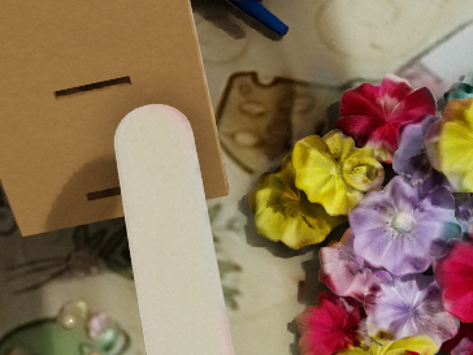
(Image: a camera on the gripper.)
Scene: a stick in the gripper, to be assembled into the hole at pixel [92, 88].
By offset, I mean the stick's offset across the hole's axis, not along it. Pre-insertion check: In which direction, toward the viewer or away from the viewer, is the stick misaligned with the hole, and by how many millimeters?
Toward the viewer, 2.4 mm
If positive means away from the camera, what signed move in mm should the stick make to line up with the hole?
+2.4 mm
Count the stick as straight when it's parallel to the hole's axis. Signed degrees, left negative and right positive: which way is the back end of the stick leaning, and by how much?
+4°
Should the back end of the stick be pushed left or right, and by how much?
Left, 4°
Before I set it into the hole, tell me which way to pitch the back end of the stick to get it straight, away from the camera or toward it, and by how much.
Toward the camera by 26°
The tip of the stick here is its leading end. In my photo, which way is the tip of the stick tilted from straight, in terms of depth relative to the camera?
Toward the camera
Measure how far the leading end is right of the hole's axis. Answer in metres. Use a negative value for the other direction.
0.0102
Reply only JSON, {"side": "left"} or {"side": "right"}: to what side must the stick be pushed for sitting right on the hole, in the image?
{"side": "left"}
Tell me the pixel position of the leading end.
[147, 106]
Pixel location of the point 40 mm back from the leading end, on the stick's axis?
[182, 311]
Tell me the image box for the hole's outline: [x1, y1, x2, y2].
[52, 75, 131, 100]
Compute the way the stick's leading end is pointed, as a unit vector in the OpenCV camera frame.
[-0.15, -0.89, 0.43]
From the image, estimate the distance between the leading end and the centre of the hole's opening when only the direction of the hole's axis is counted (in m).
0.0108 m
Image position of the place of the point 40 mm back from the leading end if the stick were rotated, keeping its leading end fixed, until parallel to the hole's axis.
[164, 254]
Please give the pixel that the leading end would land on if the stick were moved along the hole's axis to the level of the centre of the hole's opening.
[144, 73]
